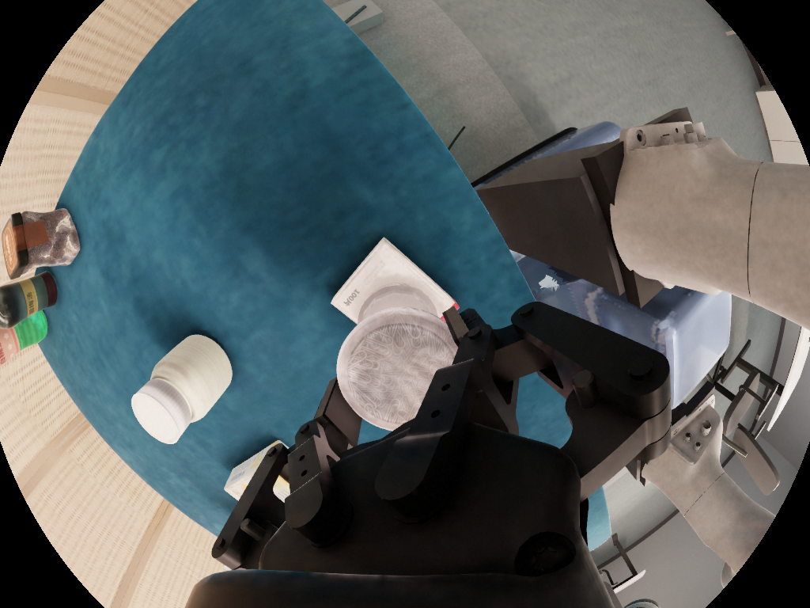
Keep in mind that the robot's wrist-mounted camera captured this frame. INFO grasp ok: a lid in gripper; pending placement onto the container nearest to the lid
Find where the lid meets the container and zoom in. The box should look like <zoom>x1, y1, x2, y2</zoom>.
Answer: <zoom>250, 180, 500, 430</zoom>
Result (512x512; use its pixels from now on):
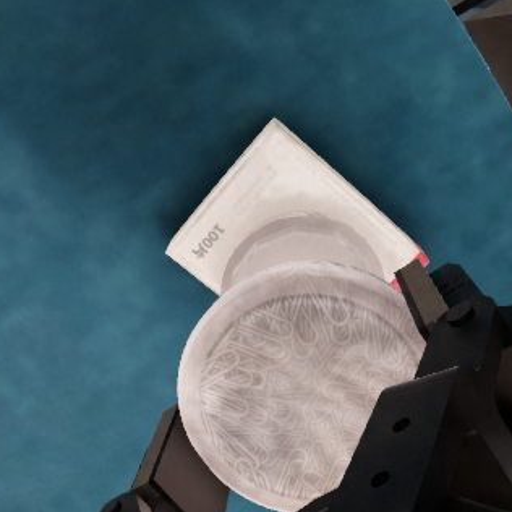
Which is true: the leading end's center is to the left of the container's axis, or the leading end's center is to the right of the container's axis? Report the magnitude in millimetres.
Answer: 0.3 mm left
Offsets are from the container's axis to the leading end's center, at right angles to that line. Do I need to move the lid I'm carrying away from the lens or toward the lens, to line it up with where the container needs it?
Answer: I need to move it away from the lens.
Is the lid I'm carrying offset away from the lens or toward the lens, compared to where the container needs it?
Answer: It's offset toward the lens.
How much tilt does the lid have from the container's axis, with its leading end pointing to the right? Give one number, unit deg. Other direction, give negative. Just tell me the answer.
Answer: 6
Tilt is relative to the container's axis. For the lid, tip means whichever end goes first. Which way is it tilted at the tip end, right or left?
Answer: right
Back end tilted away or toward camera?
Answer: toward
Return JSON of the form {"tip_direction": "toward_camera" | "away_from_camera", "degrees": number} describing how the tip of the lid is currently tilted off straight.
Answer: {"tip_direction": "away_from_camera", "degrees": 9}
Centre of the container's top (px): (305, 305)
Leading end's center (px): (314, 388)
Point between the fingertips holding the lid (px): (308, 371)
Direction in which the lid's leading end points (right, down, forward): [0.05, -0.18, 0.98]
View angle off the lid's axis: 23 degrees
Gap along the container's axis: 75.9 mm
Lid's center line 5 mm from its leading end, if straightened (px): (315, 399)
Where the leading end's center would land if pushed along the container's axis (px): (300, 276)
